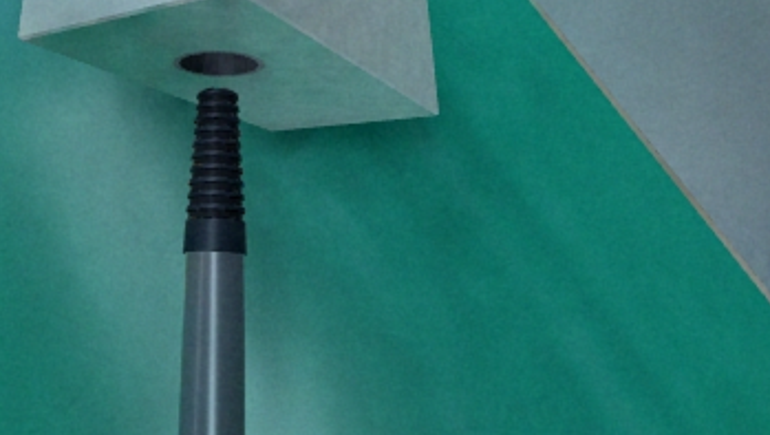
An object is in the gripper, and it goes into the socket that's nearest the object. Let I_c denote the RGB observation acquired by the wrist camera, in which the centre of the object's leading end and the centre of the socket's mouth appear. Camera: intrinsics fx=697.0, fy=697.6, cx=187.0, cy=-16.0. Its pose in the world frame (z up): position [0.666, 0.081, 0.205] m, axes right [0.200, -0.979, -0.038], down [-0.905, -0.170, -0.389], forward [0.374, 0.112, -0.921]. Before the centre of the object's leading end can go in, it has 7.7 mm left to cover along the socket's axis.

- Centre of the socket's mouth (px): (218, 64)
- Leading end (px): (217, 91)
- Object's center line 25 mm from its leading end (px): (215, 220)
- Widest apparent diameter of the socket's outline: 79 px
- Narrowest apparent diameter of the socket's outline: 22 px
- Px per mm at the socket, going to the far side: 1.3
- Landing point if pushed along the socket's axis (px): (218, 55)
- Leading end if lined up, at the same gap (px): (217, 99)

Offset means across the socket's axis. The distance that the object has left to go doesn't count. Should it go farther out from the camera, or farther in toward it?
Farther out from the camera, 7 mm.

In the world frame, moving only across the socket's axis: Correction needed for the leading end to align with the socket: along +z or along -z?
-z

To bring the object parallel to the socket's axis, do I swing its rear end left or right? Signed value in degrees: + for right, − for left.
0

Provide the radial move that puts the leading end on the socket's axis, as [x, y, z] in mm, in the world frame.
[0.0, 0.0, -6.8]

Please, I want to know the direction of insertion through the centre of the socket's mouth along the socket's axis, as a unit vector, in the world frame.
[0.99, 0.16, 0.00]

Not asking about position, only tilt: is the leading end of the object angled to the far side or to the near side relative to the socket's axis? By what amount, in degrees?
3° to the far side

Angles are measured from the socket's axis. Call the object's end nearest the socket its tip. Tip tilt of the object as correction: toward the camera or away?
As correction, the tip should be tilted 3° toward the camera.
